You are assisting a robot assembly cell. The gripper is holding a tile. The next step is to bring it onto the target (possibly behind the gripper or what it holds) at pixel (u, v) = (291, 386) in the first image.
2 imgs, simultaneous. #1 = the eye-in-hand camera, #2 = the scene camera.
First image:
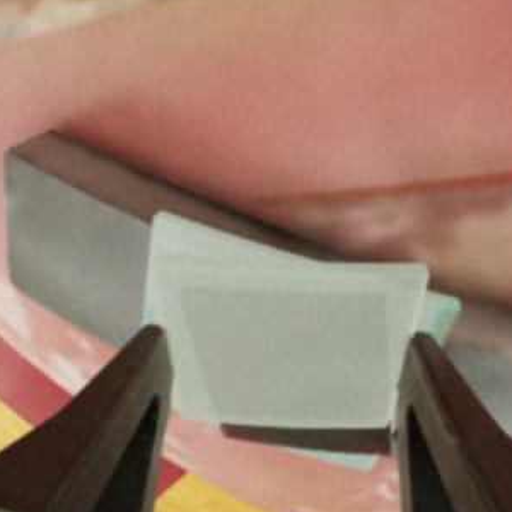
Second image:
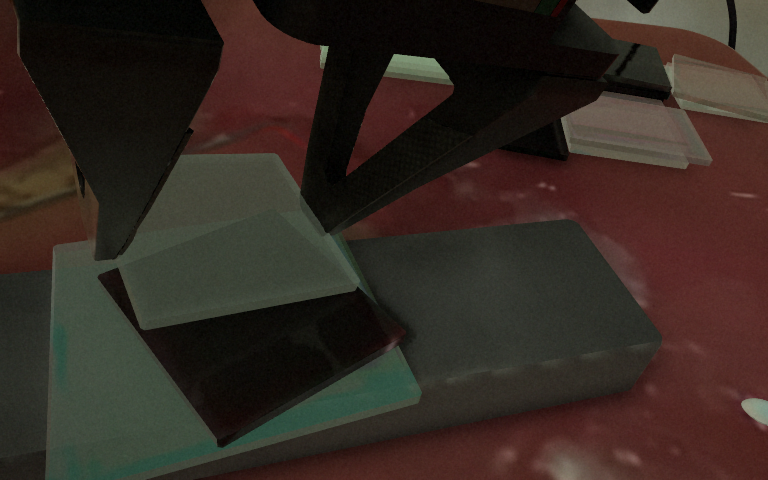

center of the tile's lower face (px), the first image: (286, 353)
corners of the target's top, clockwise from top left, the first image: (177, 291), (388, 299), (392, 456), (222, 440)
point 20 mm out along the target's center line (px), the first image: (270, 445)
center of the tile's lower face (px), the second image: (221, 229)
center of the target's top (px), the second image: (252, 304)
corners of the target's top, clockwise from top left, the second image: (95, 275), (273, 206), (408, 332), (220, 450)
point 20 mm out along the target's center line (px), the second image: (251, 241)
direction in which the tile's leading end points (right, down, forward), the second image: [-0.36, 0.72, 0.59]
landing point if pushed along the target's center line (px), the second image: (222, 253)
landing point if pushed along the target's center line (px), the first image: (294, 330)
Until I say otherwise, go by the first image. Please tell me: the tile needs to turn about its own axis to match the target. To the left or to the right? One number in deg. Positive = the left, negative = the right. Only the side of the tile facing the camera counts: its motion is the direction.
10
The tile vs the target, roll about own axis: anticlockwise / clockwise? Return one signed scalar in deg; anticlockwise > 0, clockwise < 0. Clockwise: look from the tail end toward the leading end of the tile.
-10
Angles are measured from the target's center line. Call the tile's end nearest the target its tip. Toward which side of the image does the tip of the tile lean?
Left
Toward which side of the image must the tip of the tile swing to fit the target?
Right
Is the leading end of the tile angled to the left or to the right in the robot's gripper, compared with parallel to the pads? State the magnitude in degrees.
Unclear from this view: somewhere between 12° left and 18° right. A closer look or another angle would help.
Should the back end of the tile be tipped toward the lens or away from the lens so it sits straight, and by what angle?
Toward the lens, 3°
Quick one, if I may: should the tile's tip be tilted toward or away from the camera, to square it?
Away
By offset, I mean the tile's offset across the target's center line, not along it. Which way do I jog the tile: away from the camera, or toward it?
away
